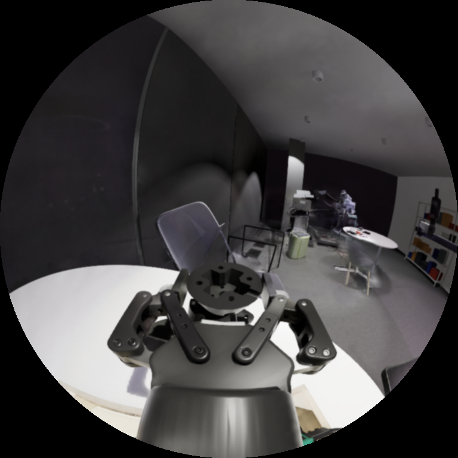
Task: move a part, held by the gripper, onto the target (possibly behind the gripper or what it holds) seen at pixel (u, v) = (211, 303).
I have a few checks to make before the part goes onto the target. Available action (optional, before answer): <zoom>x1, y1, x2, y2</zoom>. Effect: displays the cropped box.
<zoom>160, 260, 290, 390</zoom>
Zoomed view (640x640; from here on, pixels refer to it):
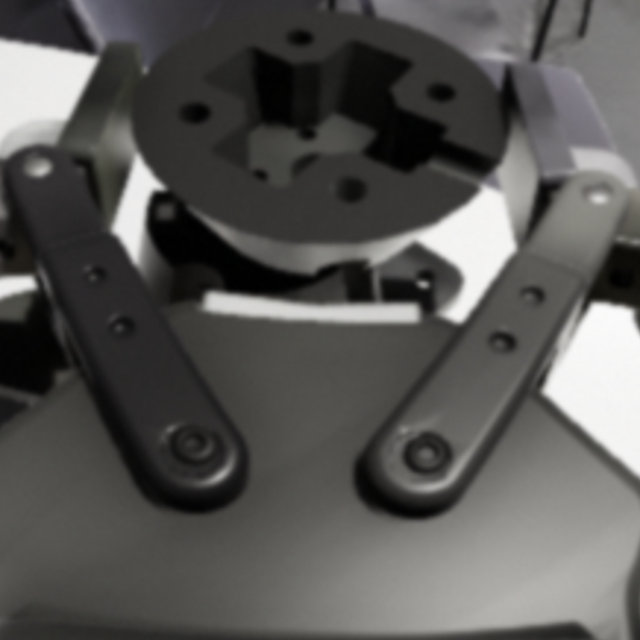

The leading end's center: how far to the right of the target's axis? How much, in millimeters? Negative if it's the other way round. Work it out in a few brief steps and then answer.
Leading end at [316, 193], target at [255, 212]
Gap along the axis ≈ 4.1 mm
Pushed straight on, it lands at [315, 206]
Its miss has a component of 59.9 px to the right
Scale that way ≈ 4.66 px/mm
Offset = 59.9 / 4.66 = 12.9 mm
Answer: 12.9

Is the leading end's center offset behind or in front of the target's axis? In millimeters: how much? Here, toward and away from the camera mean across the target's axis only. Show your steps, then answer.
Leading end at [316, 193], target at [255, 212]
Gap along the axis ≈ 4.1 mm
Pushed straight on, it lands at [315, 206]
Its miss has a component of 7.8 px away from the viewer
Scale that way ≈ 3.12 px/mm
Offset = 7.8 / 3.12 = 2.5 mm
Answer: 2.5 mm behind

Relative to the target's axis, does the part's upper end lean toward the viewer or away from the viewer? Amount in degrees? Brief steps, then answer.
Leading end at [316, 193]
20 mm back along its center line: [320, 122]
If it were straight, that would be at [320, 121]
The difference has a component of 1.3 px toward the viewer
At about 3.0 px/mm, that's 1.3 / 3.0 = 0.4 mm
Its upper end leans asin(0.4 / 20) = 1° that way, so its leading end points away from the viewer
Answer: 1° toward
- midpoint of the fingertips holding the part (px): [322, 69]
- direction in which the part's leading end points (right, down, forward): [-0.05, 0.95, 0.32]
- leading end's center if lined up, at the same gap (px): [255, 198]
